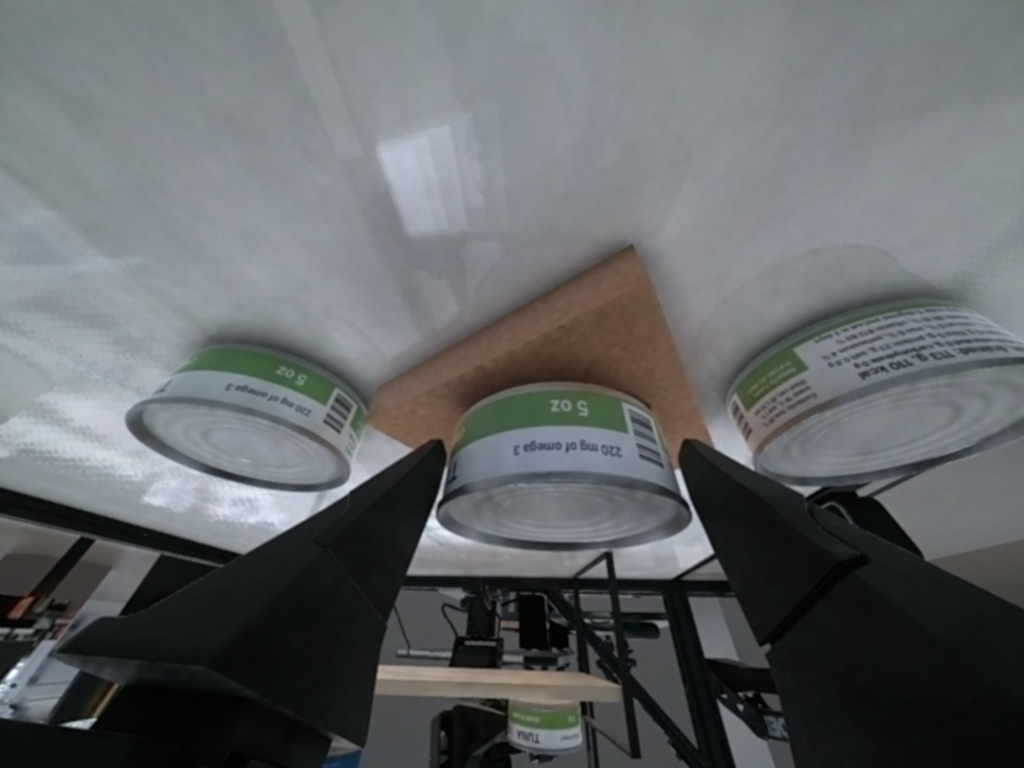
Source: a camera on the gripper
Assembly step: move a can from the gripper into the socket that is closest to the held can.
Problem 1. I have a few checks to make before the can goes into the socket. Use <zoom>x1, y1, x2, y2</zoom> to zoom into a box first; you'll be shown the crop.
<zoom>320, 270, 710, 660</zoom>
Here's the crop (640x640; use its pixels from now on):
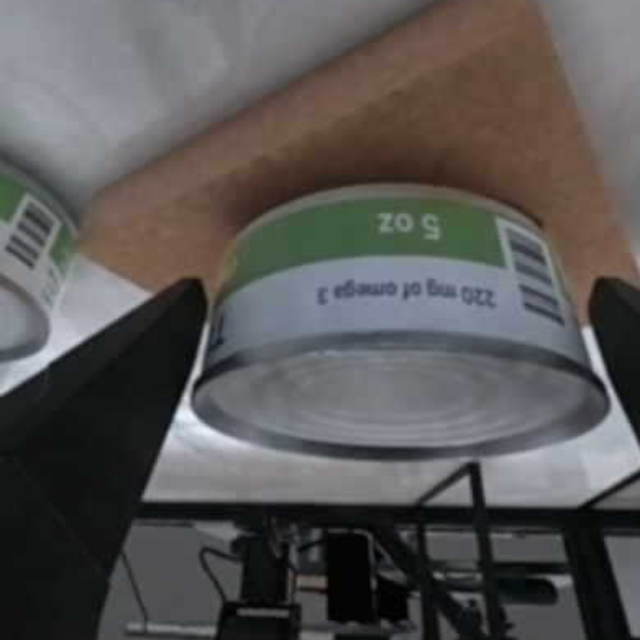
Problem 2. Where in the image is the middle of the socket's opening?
(402, 279)
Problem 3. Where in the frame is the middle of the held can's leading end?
(382, 278)
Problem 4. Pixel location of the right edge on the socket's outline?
(555, 270)
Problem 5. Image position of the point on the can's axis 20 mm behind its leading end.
(386, 354)
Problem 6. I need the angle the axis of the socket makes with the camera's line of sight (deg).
60
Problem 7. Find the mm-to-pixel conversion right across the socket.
3.5
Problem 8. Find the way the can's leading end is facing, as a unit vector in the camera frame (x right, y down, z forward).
[0.04, -0.78, 0.63]
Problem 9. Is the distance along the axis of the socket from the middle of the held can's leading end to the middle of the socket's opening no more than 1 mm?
no
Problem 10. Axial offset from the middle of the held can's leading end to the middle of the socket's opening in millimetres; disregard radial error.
8.2 mm
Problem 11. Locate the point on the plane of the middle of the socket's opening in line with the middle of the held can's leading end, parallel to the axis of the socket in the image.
(380, 251)
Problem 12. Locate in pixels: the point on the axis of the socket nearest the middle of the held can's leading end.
(404, 304)
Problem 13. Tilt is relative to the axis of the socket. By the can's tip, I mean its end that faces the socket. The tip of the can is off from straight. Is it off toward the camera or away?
toward
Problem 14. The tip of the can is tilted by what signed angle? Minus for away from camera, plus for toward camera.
+2°
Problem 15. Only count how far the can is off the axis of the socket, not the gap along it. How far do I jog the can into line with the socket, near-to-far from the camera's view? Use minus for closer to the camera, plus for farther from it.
+15.4 mm
